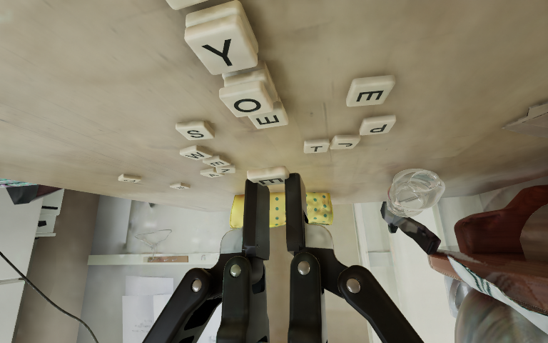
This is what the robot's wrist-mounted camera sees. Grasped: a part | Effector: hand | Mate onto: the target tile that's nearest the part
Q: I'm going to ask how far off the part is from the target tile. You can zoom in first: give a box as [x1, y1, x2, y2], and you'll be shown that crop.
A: [220, 100, 330, 210]
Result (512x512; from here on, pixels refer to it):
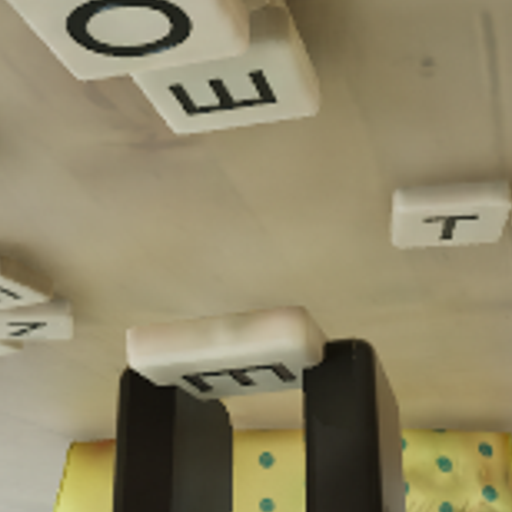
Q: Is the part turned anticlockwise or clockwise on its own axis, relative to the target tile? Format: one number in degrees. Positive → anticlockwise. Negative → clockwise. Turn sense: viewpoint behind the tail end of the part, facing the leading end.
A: 0
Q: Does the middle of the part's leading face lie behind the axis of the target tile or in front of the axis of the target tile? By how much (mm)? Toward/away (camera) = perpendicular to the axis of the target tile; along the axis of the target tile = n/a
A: 0.3 mm in front
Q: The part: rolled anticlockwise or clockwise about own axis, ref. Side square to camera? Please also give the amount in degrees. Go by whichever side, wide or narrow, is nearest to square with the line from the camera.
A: 14° anticlockwise
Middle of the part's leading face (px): [236, 338]
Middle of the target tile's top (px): [226, 93]
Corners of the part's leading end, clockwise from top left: [122, 326], [304, 302], [337, 349], [179, 368]
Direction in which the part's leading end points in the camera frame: [-0.06, -0.96, 0.28]
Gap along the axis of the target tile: 29.4 mm
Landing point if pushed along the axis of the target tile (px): [228, 92]
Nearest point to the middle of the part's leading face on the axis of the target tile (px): [234, 339]
